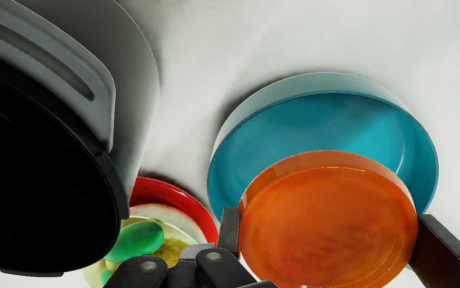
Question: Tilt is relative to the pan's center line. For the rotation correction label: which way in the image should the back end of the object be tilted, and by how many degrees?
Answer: Left, 2.2°
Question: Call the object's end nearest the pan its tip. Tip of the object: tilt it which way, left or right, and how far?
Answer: 2.2° to the right
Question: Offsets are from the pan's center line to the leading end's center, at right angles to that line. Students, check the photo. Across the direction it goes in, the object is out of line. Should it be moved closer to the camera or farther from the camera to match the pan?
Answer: Farther
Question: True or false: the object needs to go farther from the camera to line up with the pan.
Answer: True
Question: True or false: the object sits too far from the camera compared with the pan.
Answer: False
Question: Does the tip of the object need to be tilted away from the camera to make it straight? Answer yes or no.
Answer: no
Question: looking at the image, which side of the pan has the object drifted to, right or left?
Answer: left
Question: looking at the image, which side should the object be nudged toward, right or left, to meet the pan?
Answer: right
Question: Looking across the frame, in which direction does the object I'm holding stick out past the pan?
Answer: To the left.
